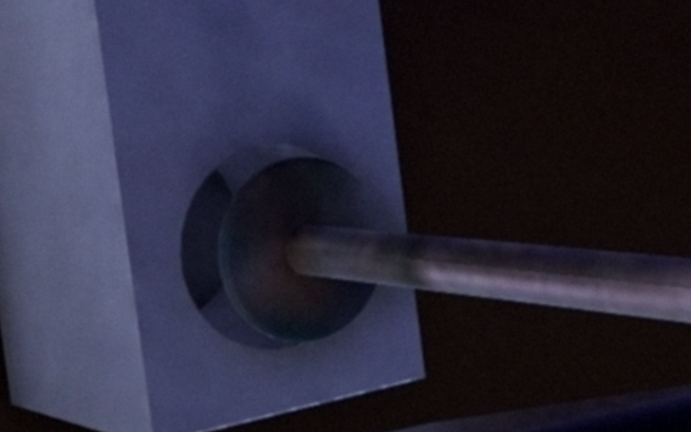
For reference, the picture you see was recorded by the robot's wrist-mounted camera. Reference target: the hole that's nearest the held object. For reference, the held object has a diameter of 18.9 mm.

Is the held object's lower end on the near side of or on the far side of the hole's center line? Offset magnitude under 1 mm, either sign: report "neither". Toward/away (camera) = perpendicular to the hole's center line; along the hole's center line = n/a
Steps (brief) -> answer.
Leading end at (297, 248), hole at (273, 246)
Gap along the axis ≈ 1.5 mm
Pushed straight in, it lands at (290, 248)
Its miss has a component of 16.8 px to the far side
Scale that way ≈ 8.54 px/mm
Offset = 16.8 / 8.54 = 2.0 mm
Answer: far side
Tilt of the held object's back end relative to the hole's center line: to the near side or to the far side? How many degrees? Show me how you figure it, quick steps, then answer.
If it were straight, the held object would be seen about 29° from end-on
It's seen about 30° from end-on
Its back end leans 30 - 29 = 1° to the far side, so its leading end points to the near side
Answer: 1° to the far side
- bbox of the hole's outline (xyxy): [180, 143, 363, 349]
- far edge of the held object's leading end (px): (375, 257)
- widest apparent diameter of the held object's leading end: 184 px
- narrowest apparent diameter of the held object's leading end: 158 px
